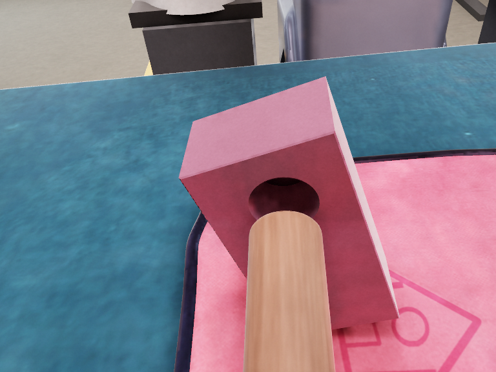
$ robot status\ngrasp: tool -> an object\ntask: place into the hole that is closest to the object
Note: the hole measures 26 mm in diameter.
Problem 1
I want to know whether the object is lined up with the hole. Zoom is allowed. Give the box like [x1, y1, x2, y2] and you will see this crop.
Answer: [170, 92, 450, 372]
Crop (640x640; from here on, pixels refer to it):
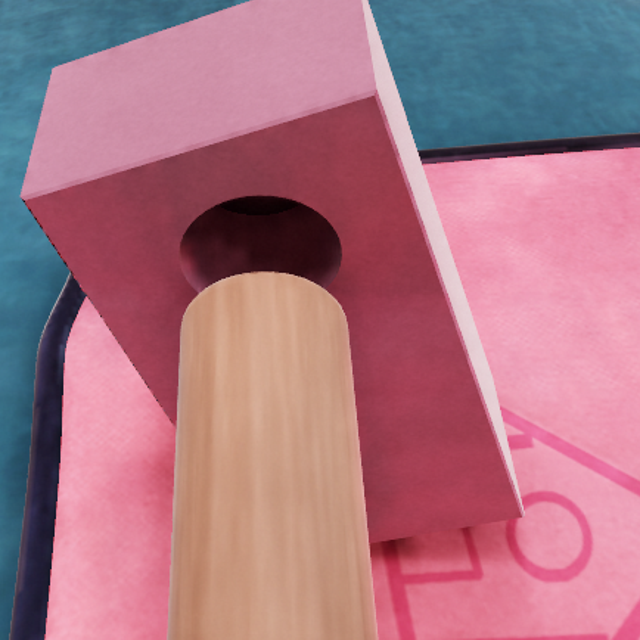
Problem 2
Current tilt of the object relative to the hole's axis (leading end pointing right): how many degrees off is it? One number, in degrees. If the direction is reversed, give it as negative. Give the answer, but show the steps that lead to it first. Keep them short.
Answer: Leading end at (263, 316)
30 mm back along its center line: (268, 498)
If it were straight, that would be at (266, 487)
The difference has a component of 1.3 px right
At about 7.7 px/mm, that's 1.3 / 7.7 = 0.2 mm
Its tail end leans asin(0.2 / 30) = 0° that way
Answer: 0
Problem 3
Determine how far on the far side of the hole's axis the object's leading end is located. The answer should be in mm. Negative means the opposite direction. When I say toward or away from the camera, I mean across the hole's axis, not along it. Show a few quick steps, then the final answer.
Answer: Leading end at (263, 316), hole at (259, 257)
Gap along the axis ≈ 12.4 mm
Pushed straight in, it lands at (262, 259)
Its miss has a component of 2.4 px away from the camera
Scale that way ≈ 4.5 px/mm
Offset = 2.4 / 4.5 = 0.5 mm
Answer: 0.5
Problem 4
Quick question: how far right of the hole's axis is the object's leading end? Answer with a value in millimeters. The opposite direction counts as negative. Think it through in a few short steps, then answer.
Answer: Leading end at (263, 316), hole at (259, 257)
Gap along the axis ≈ 12.4 mm
Pushed straight in, it lands at (262, 259)
Its miss has a component of 2.4 px right
Scale that way ≈ 6.26 px/mm
Offset = 2.4 / 6.26 = 0.4 mm
Answer: 0.4
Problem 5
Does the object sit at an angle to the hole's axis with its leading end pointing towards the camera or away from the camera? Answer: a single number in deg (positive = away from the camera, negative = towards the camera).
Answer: -5
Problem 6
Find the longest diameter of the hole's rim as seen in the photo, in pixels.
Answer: 163 px
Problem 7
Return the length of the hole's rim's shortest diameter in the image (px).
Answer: 117 px
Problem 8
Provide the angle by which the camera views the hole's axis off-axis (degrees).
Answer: 44°
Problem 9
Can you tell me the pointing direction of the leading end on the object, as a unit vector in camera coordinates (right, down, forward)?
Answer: [0.04, -0.72, 0.69]
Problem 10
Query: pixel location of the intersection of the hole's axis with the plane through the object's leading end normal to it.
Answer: (260, 314)
